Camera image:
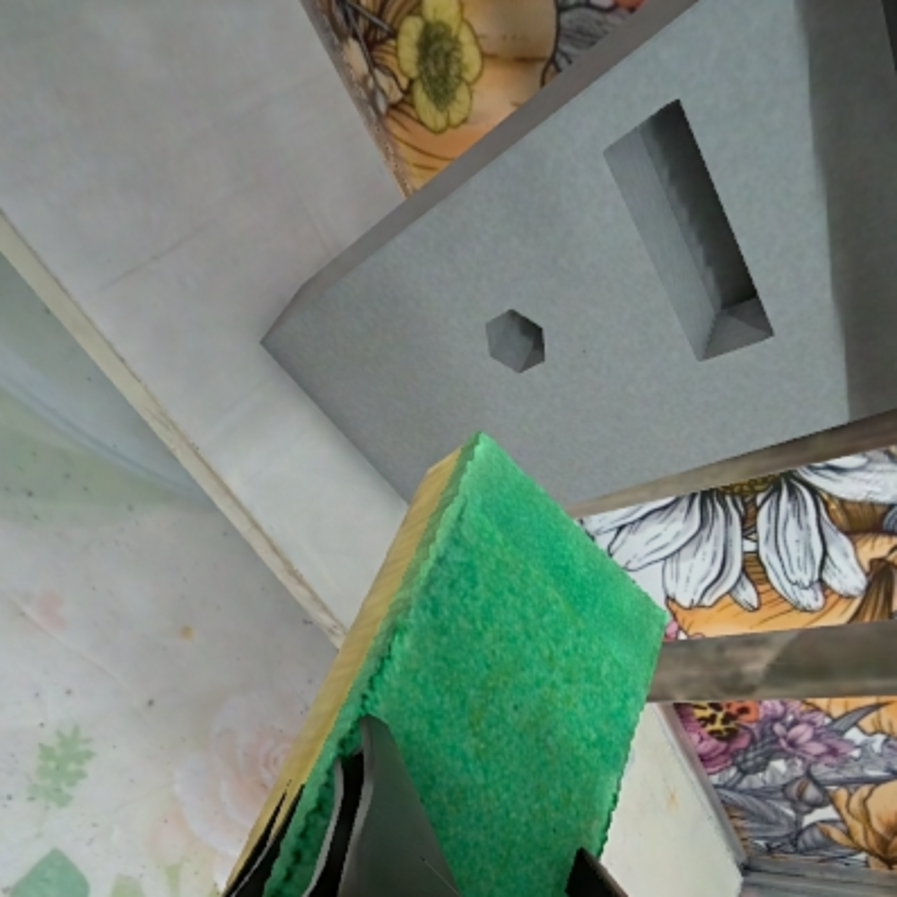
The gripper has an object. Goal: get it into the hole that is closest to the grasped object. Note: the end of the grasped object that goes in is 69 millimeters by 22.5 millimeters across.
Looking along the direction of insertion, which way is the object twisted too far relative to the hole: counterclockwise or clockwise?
counterclockwise
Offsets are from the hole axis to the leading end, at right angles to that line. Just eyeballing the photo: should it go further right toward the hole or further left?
It should go further right.
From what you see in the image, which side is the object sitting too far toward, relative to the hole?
The left
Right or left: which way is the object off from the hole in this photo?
It's off to the left.
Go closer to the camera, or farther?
Closer.
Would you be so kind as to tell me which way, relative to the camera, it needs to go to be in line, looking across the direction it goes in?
Toward the camera
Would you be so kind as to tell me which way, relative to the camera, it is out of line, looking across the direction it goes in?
Away from the camera
